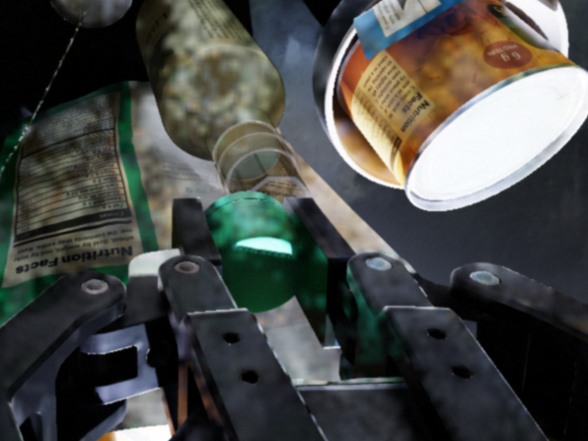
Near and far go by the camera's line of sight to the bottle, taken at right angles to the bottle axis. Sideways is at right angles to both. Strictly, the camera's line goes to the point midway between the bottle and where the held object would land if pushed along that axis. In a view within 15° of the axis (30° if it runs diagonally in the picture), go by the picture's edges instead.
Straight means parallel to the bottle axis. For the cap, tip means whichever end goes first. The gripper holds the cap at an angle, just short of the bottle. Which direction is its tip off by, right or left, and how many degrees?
Right, 4 degrees
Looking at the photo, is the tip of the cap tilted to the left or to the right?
To the right.
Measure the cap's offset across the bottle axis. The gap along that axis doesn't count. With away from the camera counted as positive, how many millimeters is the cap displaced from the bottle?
-6.5 mm
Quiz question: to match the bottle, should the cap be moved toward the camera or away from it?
Away from it
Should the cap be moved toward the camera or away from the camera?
away from the camera
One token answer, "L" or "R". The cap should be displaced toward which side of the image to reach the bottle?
R
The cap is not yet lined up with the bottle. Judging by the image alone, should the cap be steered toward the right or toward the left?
Toward the right
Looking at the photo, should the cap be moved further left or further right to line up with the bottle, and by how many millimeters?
Further right, 10.9 mm
